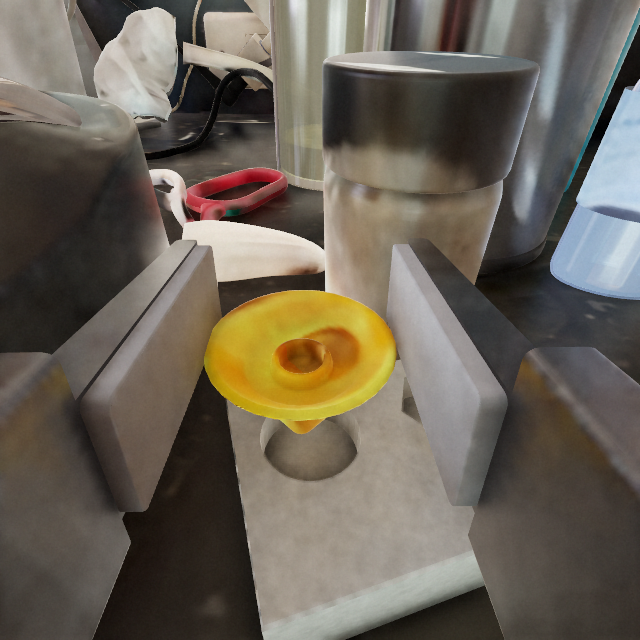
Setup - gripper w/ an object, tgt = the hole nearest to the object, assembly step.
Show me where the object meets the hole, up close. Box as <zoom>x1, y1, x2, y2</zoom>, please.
<zoom>180, 240, 500, 560</zoom>
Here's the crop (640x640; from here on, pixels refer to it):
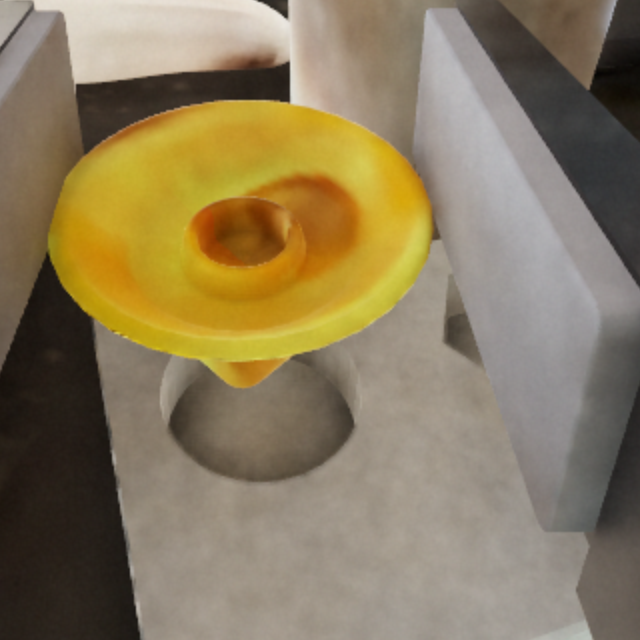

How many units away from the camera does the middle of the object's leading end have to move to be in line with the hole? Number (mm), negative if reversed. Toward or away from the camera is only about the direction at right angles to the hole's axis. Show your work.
Lower end at x=245, y=319, hole at x=261, y=387
Gap along the axis ≈ 19.2 mm
Pushed straight in, it lands at x=247, y=420
Its miss has a component of 31.9 px towards the camera
Scale that way ≈ 6.72 px/mm
Offset = 31.9 / 6.72 = 4.7 mm
Final answer: +4.7

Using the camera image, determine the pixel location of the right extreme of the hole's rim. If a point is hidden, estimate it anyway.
x=361, y=385

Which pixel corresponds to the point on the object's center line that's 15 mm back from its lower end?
x=242, y=217

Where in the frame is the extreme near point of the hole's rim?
x=263, y=482

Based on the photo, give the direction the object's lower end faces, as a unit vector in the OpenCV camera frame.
[0.00, 0.79, 0.61]

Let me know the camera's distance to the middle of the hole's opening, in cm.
10.8 cm

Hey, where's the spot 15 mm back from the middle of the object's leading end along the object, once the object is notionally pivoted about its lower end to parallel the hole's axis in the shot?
x=243, y=219

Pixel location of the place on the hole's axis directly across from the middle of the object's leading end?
x=261, y=286
